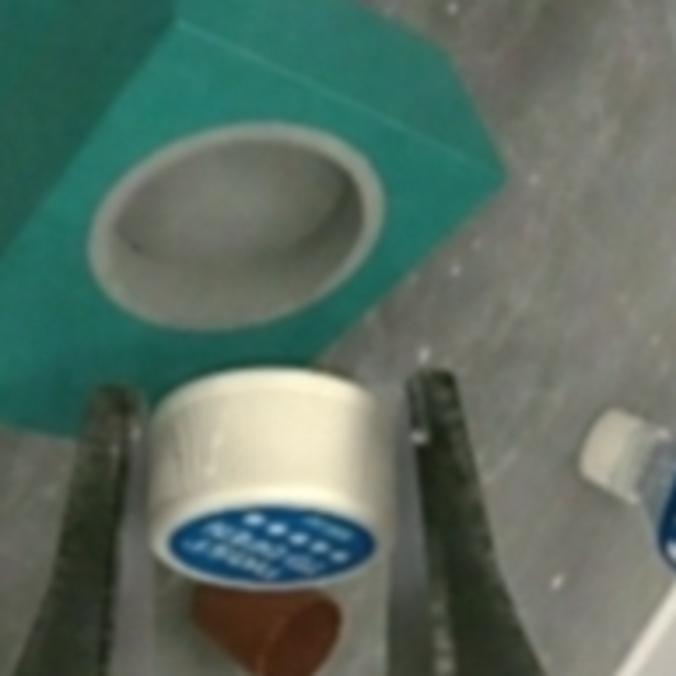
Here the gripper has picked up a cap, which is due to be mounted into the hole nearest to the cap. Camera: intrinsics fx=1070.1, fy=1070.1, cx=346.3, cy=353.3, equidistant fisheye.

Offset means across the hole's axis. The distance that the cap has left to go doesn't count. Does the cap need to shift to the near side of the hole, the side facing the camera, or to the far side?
near
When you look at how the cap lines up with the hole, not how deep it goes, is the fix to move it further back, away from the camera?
No
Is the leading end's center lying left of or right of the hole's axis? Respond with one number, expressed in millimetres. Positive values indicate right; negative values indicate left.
-2.0
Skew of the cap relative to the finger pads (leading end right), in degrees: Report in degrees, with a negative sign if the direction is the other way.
0
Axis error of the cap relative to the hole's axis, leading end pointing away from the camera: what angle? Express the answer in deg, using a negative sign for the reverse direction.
-2
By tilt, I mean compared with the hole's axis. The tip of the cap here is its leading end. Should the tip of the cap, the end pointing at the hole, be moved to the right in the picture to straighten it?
No
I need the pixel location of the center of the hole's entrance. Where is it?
(238, 236)
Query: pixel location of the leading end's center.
(272, 432)
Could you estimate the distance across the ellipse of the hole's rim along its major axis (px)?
260 px
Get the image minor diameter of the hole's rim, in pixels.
173 px
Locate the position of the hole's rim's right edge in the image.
(365, 206)
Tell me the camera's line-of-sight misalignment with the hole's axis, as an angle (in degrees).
49 degrees
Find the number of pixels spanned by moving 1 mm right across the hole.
7.8
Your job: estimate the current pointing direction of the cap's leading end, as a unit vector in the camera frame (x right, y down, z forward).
[-0.03, -0.84, 0.54]
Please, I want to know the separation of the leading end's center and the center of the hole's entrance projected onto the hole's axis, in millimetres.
22.6 mm
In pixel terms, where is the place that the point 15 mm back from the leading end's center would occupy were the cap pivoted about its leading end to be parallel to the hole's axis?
(298, 538)
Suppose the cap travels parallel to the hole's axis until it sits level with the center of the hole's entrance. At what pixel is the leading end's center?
(237, 295)
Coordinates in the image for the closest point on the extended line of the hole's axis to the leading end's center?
(275, 378)
